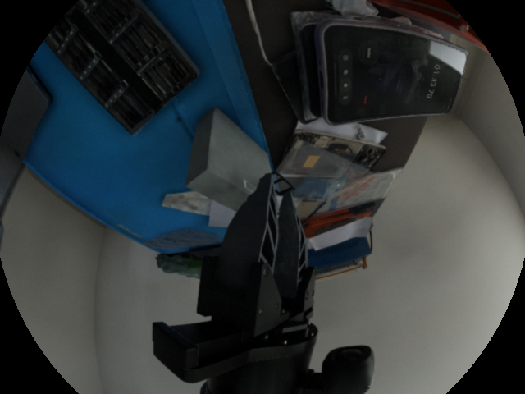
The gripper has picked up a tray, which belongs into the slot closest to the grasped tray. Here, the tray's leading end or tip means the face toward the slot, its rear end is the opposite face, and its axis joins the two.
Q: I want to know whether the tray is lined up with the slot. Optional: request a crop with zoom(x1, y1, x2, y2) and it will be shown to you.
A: zoom(200, 140, 300, 240)
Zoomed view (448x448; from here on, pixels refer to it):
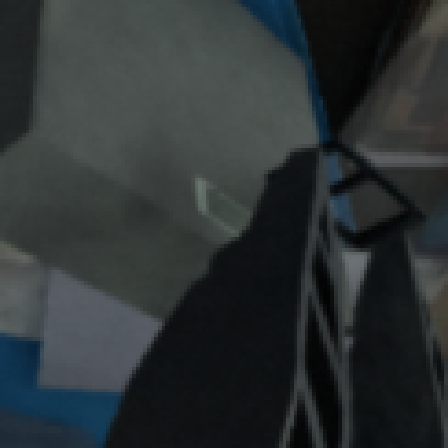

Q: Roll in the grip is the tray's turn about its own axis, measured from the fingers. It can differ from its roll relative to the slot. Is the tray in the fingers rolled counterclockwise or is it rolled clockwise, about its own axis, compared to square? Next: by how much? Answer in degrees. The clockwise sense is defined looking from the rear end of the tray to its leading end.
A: counterclockwise, 1.0°

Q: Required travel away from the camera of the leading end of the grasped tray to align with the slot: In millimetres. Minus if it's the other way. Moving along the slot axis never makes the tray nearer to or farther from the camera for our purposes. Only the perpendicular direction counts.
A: 7.5

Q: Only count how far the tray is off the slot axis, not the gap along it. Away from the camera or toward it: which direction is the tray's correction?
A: Away from the camera.

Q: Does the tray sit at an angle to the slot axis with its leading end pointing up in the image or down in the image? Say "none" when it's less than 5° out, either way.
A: none
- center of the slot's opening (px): [269, 241]
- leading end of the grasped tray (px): [313, 217]
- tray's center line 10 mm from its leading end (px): [365, 192]
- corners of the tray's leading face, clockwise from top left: [259, 177], [357, 244], [358, 250], [261, 184]
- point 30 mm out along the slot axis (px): [414, 166]

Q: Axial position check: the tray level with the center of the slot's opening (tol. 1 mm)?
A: no
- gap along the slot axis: 12.8 mm
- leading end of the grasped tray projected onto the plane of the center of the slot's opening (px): [252, 249]
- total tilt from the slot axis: 1.5°
